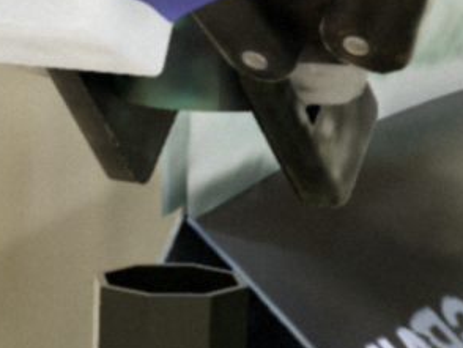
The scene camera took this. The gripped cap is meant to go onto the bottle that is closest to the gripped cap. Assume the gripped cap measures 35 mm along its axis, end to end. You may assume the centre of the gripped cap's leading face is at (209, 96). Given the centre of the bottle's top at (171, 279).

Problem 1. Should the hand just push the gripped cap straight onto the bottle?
No. Move the gripped cap 5 mm to the left and 4 mm toward the viewer. Then slide it straight on.
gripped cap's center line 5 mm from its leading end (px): (210, 65)
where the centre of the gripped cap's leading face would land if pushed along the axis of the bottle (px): (203, 274)
